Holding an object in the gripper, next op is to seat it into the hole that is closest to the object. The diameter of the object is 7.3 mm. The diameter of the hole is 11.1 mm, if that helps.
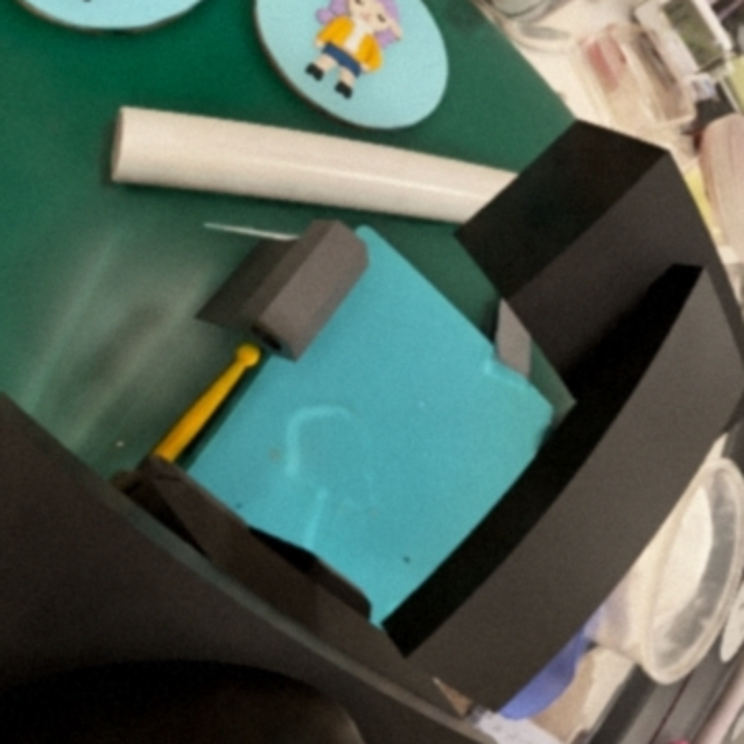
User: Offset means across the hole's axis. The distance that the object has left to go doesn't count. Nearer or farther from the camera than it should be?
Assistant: farther
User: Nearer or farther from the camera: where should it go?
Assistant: nearer
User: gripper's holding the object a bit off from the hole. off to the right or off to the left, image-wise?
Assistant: to the left
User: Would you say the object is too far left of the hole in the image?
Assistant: Yes
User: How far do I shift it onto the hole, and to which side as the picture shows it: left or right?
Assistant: 1.7 mm to the right
